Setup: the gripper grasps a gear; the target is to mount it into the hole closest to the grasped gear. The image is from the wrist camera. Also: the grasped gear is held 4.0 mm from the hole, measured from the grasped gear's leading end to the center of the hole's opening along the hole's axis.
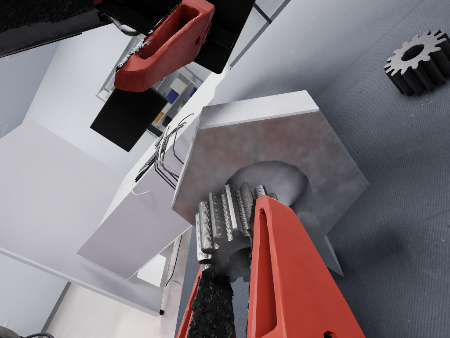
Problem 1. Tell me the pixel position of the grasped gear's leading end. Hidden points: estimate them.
x=237, y=212
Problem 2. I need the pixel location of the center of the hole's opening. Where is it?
x=266, y=197
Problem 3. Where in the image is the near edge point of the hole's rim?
x=264, y=160
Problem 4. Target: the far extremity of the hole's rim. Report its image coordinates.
x=268, y=228
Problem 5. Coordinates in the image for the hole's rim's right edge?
x=311, y=193
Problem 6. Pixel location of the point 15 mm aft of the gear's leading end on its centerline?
x=243, y=237
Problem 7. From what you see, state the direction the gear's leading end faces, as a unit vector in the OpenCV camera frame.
[-0.12, -0.63, 0.77]
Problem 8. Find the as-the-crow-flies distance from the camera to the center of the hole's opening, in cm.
13.6 cm
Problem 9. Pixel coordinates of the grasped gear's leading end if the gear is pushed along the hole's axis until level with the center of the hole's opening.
x=237, y=207
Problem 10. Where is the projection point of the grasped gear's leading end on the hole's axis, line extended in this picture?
x=267, y=202
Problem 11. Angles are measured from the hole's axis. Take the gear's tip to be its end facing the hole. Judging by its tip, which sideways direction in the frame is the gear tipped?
Left
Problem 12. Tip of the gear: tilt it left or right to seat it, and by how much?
Right by 7°
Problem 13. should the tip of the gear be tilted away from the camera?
yes
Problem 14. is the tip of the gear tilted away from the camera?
no
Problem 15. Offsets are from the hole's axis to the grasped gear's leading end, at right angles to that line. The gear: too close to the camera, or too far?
Too far
